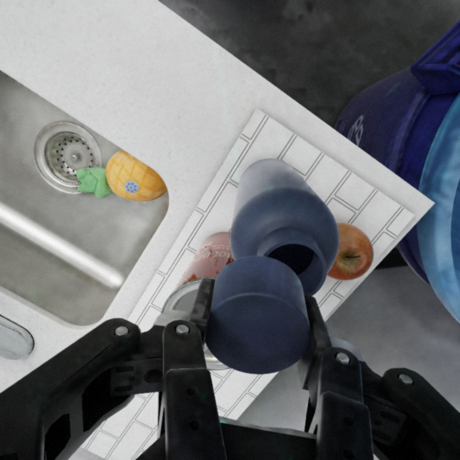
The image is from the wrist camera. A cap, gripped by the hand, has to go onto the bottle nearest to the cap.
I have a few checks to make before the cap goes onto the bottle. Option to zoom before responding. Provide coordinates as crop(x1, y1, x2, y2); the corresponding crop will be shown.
crop(160, 200, 400, 440)
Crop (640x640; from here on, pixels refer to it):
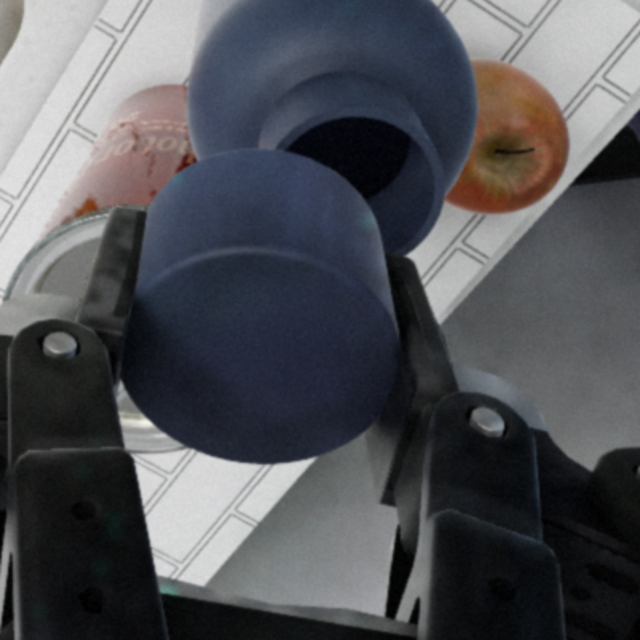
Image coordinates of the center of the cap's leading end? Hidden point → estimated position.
(259, 250)
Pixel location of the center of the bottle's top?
(352, 192)
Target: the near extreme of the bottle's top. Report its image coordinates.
(340, 107)
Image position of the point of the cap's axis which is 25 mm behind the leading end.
(256, 351)
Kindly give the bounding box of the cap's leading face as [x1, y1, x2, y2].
[140, 145, 381, 342]
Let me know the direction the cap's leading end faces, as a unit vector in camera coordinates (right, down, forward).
[0.09, -0.43, 0.90]
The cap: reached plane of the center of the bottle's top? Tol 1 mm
No
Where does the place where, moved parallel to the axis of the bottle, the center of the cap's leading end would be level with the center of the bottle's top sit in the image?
(256, 192)
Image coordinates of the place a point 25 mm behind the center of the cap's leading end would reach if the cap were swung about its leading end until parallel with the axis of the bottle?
(262, 335)
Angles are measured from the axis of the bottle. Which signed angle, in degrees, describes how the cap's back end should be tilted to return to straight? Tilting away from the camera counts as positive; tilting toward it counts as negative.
-6°
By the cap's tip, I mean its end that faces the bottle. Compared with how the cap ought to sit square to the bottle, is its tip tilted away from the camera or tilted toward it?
Toward it
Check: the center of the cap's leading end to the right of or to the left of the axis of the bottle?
Left
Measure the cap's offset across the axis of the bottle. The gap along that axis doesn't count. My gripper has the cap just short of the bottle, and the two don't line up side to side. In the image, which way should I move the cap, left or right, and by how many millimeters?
Right, 19 mm
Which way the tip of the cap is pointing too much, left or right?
It points too much to the right.
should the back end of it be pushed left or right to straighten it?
right
